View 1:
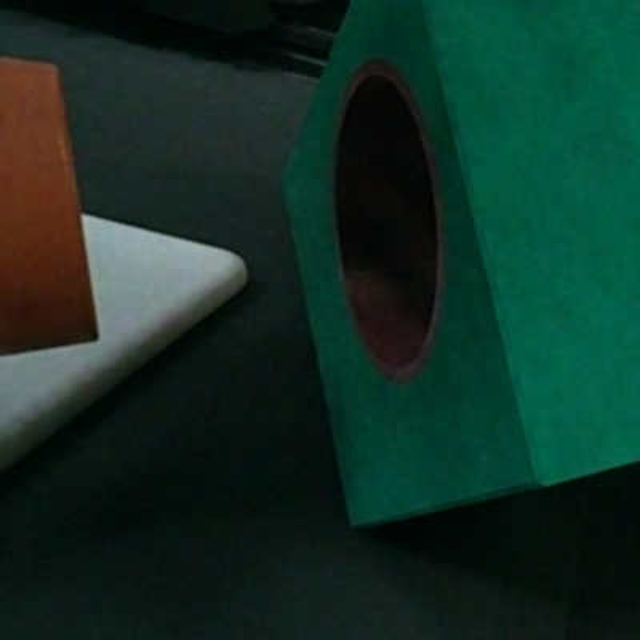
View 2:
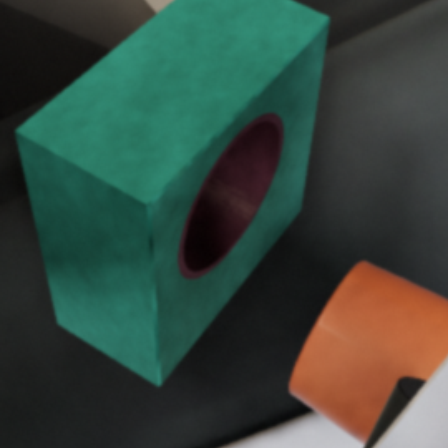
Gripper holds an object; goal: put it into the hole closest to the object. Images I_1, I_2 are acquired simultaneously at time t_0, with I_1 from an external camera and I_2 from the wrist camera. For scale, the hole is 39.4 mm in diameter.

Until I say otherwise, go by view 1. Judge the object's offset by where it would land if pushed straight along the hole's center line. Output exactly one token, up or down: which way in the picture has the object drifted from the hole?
up

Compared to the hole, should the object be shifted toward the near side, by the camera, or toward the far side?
Toward the near side, 16.7 mm.
